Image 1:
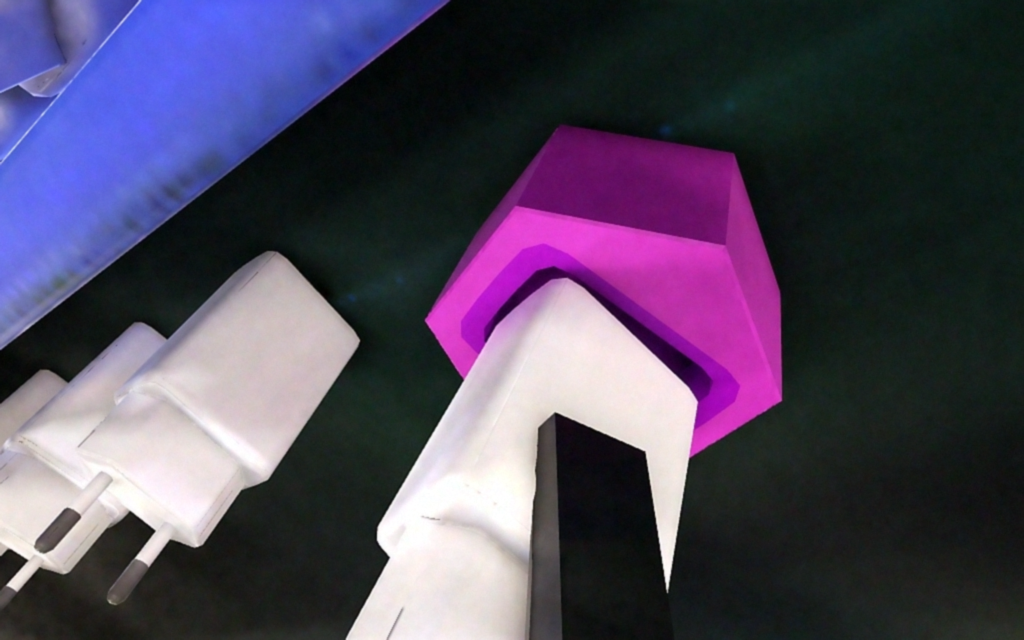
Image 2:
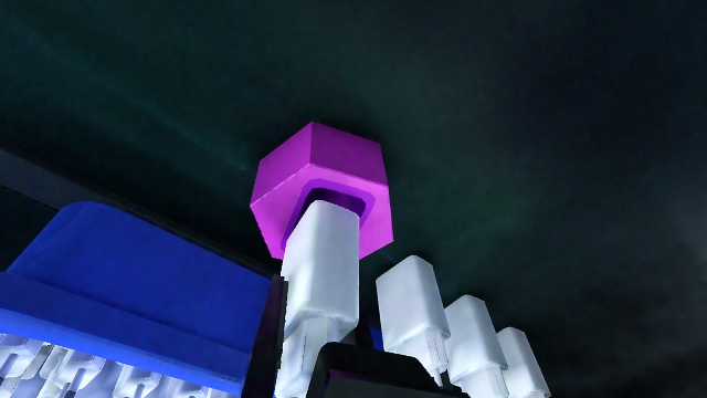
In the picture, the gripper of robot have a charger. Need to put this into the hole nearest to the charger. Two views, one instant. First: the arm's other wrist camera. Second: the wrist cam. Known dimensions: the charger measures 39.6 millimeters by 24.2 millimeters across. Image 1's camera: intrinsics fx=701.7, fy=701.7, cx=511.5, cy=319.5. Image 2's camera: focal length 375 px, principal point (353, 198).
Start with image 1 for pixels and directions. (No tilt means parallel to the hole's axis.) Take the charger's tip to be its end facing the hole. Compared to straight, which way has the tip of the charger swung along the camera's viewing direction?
Away from the camera

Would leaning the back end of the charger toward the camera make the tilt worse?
Yes

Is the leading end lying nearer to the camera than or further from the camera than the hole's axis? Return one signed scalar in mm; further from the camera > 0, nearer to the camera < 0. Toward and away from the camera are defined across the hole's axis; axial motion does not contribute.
-2.0

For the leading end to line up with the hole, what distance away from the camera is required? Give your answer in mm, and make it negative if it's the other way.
2.0

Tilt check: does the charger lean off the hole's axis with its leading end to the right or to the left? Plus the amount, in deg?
right, 2.6 degrees

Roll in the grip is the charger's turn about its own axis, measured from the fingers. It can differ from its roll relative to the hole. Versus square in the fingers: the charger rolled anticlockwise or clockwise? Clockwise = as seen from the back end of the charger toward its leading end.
clockwise

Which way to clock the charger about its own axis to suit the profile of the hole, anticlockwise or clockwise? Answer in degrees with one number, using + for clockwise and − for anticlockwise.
-6.2

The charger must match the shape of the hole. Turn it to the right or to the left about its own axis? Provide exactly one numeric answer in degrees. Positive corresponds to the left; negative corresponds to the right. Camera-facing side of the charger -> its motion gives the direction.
6.2
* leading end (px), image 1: (594, 365)
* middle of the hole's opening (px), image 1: (594, 360)
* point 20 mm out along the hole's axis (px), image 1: (574, 431)
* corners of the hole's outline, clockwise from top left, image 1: (547, 255), (725, 384), (633, 447), (473, 337)
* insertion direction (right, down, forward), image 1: [0.27, -0.61, 0.74]
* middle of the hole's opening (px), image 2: (325, 225)
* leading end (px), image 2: (321, 230)
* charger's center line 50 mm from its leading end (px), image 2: (311, 326)
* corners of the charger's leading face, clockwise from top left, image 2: (315, 195), (363, 213), (326, 259), (283, 244)
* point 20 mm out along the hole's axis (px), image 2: (325, 256)
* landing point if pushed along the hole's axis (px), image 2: (321, 224)
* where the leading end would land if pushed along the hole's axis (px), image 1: (598, 353)

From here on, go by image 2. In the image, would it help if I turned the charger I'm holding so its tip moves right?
No
